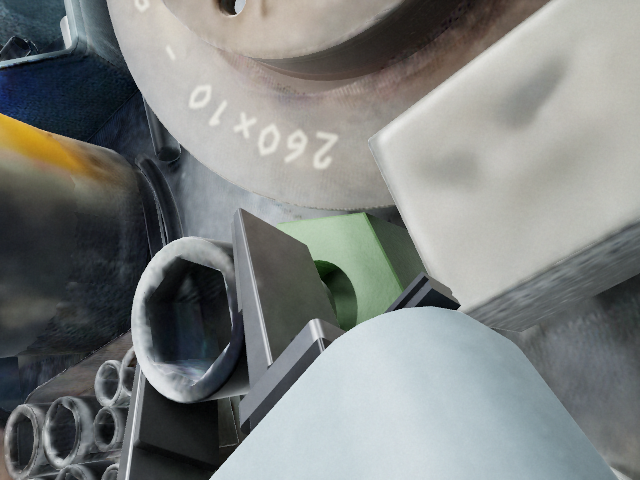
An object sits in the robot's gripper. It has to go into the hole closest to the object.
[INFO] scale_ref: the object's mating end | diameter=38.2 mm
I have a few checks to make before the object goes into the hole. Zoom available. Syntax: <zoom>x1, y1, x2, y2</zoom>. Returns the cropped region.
<zoom>130, 140, 470, 480</zoom>
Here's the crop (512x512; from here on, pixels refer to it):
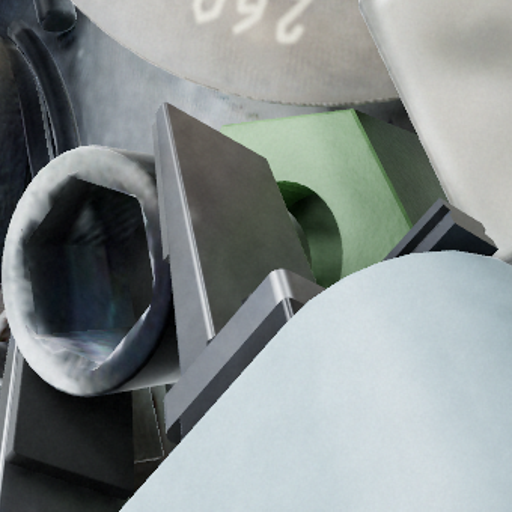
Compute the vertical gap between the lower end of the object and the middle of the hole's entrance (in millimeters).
2.3 mm
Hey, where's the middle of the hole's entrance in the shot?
[276, 258]
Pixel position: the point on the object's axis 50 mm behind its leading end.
[126, 268]
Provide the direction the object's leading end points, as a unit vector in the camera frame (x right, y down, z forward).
[0.55, 0.11, 0.83]
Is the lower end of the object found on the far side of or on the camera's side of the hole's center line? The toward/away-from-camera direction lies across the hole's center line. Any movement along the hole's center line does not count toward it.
far side
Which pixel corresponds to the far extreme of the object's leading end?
[200, 261]
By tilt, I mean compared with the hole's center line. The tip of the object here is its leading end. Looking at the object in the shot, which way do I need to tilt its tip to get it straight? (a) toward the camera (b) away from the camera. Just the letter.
a
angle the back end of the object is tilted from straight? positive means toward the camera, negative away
+3°
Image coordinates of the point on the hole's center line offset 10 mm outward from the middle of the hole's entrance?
[254, 255]
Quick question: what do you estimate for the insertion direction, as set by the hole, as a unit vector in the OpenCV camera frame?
[0.59, 0.18, 0.79]
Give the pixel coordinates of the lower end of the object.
[254, 267]
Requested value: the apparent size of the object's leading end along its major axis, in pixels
140 px
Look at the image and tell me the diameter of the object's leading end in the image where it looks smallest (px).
113 px
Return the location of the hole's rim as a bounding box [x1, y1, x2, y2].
[217, 180, 342, 337]
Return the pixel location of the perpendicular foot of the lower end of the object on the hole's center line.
[271, 257]
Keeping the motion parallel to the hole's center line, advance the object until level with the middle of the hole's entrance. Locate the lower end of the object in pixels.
[259, 268]
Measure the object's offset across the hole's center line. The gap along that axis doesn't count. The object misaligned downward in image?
Yes
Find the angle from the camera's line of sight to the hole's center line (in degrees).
37°
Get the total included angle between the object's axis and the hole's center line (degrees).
5°
